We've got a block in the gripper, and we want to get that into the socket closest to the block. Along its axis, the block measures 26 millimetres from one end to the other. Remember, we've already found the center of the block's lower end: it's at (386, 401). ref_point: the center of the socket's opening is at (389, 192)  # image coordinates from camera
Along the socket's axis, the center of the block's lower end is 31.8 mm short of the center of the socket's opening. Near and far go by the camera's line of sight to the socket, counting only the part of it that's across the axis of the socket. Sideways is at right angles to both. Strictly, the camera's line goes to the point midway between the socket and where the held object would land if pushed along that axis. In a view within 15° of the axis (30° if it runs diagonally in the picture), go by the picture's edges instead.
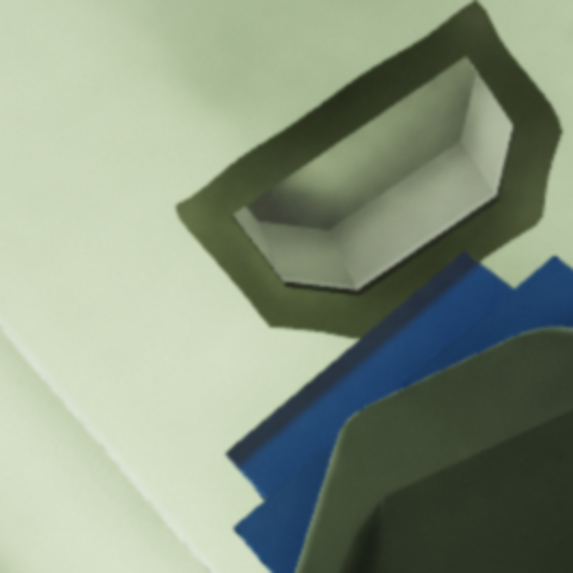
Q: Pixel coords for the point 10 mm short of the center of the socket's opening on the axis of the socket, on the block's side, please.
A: (421, 251)
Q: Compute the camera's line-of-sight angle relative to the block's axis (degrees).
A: 30 deg
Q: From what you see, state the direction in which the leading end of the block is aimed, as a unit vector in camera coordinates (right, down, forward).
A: [-0.46, -0.34, 0.82]
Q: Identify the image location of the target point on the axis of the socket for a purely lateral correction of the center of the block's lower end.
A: (505, 402)
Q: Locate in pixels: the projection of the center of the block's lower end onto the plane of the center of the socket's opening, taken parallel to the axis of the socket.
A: (288, 189)
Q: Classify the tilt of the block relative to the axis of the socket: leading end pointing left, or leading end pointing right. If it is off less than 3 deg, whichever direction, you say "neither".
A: left
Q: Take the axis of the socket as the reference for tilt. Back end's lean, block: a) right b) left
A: a
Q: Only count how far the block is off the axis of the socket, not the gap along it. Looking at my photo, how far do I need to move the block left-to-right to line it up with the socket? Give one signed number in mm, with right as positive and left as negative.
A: +6 mm
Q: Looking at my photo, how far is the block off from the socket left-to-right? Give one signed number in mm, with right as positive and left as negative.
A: -6 mm
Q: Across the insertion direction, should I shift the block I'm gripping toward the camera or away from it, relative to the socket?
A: I should shift it away from the camera.
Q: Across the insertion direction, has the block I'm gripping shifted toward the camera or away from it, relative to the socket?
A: It has shifted toward the camera.
